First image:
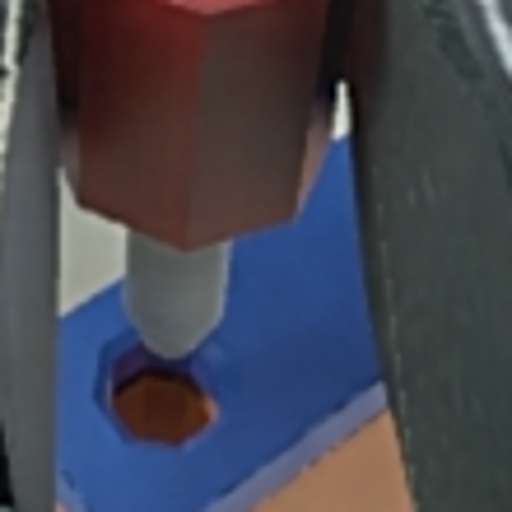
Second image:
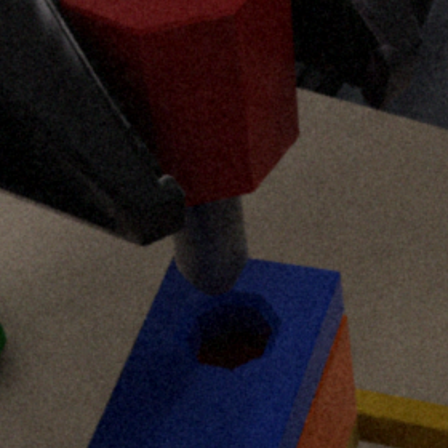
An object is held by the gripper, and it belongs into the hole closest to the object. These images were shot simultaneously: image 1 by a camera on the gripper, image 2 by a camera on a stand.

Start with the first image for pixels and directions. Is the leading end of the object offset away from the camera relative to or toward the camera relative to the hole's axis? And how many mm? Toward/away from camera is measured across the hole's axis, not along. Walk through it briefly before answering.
The first image: bottom at [170, 332], hole at [163, 384]
The second image: bottom at [215, 280], hole at [227, 329]
Let g be the gap along the axis, d the offset away from the first image's camera, and s the offset to the right in the first image
s ≈ 0.2 mm
In the first image it looks 3.4 mm out along the axis: 0.45 g + 0.89 d = 3.4
In the second image it looks 4.9 mm out along the axis: 0.64 g - 0.71 d - 0.28 s = 4.9
Solving: g = 7.7 mm, d = -0.1 mm
=> Toward, 0.1 mm
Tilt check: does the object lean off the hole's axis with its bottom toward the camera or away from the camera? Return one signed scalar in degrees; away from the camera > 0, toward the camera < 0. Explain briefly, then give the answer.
If it were straight, the object would be seen about 29° from end-on
It's seen about 34° from end-on
Its upper end leans 34 - 29 = 5° away from the camera, so its bottom points toward the camera
=> -5
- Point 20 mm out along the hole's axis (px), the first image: [175, 237]
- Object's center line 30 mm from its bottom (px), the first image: [193, 40]
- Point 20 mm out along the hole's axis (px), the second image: [199, 192]
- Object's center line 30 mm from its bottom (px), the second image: [181, 61]
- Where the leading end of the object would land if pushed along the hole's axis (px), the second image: [225, 329]
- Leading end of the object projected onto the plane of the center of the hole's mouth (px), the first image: [166, 385]
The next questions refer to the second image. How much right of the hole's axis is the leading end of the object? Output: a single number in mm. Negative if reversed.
-0.2
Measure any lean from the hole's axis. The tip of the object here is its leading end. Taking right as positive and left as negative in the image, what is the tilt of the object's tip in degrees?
-2°
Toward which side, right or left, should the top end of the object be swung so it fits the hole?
left
